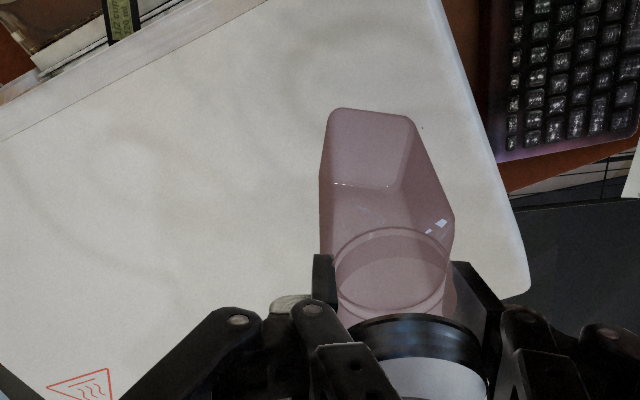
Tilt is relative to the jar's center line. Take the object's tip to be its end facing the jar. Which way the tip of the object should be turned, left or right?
It should be turned to the left.

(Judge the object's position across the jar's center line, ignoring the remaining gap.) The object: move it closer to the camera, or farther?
Closer

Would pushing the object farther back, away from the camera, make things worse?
Yes

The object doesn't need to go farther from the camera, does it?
No, it doesn't.

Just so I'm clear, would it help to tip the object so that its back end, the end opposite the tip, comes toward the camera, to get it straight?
Yes

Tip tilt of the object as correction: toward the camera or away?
As correction, the tip should be tilted 10° away from the camera.

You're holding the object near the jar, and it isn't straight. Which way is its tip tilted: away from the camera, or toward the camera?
toward
